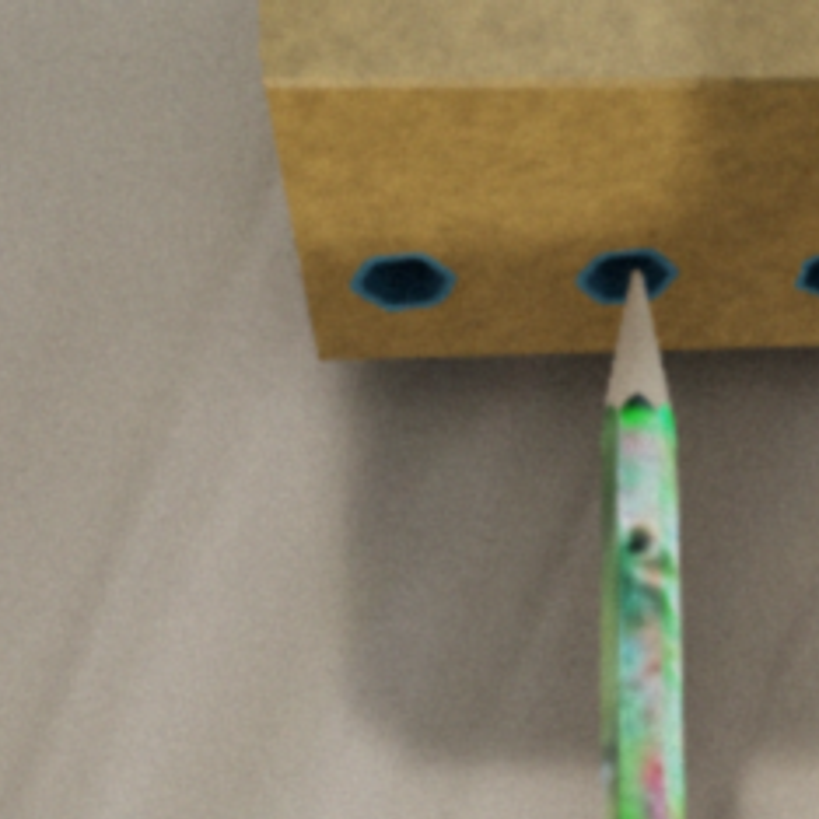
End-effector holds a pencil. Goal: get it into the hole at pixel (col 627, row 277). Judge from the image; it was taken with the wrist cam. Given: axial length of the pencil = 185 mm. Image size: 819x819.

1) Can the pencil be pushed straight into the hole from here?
No. Tilt the pencil's back end 5° right and 9° away from the camera, pivoting on its leading end. Shift the pencil 1 mm left and 9 mm away from the camera. Then guide it straight in.
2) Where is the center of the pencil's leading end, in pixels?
(636, 273)
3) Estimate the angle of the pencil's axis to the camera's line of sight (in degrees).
50°
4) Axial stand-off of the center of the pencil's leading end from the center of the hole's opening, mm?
5 mm
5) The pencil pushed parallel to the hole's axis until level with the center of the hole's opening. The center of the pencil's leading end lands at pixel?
(631, 230)
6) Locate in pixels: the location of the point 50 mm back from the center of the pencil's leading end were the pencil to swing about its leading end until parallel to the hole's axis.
(689, 722)
